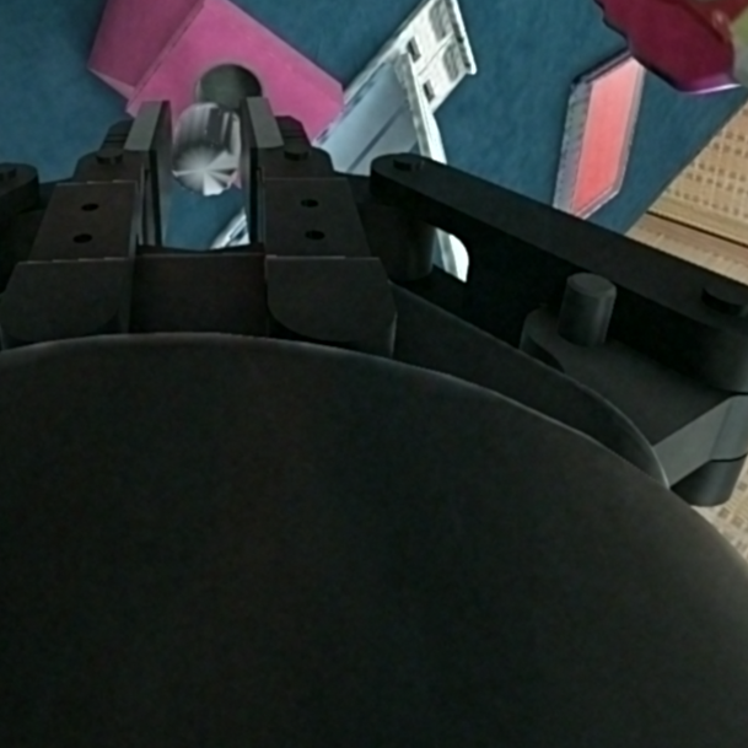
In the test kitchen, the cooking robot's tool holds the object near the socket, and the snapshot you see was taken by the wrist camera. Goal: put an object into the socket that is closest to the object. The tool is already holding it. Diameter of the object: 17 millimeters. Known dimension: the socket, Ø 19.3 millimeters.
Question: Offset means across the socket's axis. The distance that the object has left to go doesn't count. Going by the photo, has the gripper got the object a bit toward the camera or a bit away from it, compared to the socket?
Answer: A bit toward the camera, 3 mm.
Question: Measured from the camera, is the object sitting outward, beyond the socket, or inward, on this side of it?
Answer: Inward
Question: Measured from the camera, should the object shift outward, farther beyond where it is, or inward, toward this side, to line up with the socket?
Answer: Outward
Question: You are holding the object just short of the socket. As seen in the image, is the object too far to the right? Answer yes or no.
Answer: No
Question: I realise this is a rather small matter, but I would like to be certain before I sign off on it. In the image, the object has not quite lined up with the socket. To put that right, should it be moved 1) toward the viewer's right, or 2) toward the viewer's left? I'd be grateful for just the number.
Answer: 1
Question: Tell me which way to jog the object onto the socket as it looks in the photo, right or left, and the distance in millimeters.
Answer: Right, 3 millimeters
